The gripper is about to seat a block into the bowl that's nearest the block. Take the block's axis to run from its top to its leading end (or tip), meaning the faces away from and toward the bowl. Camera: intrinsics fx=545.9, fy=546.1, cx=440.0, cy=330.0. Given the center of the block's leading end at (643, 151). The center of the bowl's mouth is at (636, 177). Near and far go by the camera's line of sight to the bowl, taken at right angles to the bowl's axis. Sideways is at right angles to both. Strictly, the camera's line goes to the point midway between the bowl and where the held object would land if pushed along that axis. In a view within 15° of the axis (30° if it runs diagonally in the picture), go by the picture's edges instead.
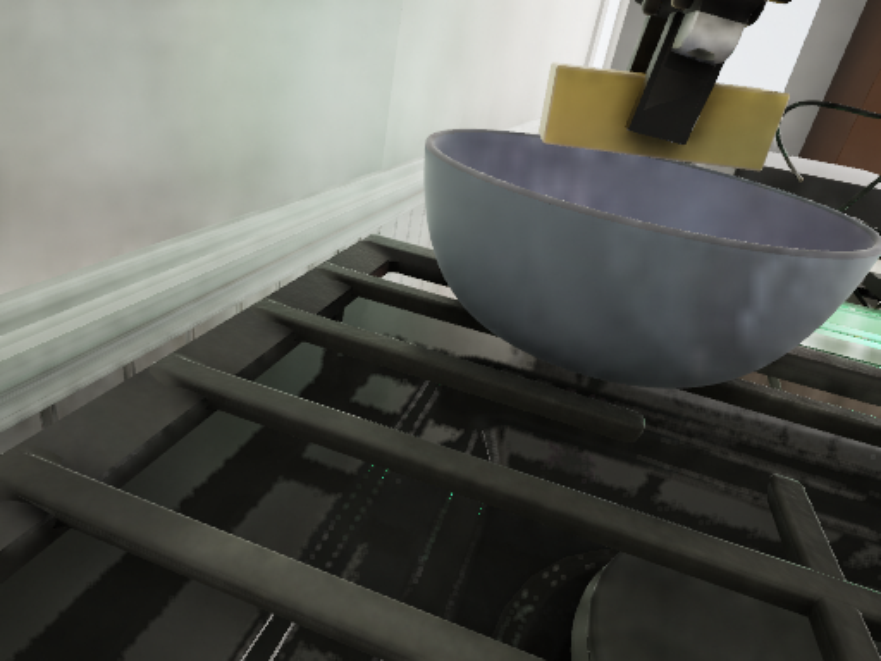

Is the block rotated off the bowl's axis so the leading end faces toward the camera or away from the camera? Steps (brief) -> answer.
If it were straight, the block would be seen about 85° from end-on
It's seen about 82° from end-on
Its top leans 85 - 82 = 3° toward the camera, so its leading end points away from the camera
=> Away
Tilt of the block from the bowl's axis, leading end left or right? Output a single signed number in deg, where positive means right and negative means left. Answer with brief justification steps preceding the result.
Leading end at (643, 151)
10 mm back along its center line: (650, 124)
If it were straight, that would be at (651, 124)
The difference has a component of 1.0 px left
At about 2.71 px/mm, that's 1.0 / 2.71 = 0.4 mm
Its top leans asin(0.4 / 10) = 2° that way, so its leading end points right
=> +2
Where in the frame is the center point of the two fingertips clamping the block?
(645, 131)
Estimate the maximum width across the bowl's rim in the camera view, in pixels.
455
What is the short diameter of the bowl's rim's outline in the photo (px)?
63
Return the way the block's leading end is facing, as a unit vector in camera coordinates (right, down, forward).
[-0.11, 0.87, 0.48]
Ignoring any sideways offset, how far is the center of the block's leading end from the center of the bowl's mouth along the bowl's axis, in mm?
10.1 mm
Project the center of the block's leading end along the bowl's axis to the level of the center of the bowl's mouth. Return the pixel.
(635, 177)
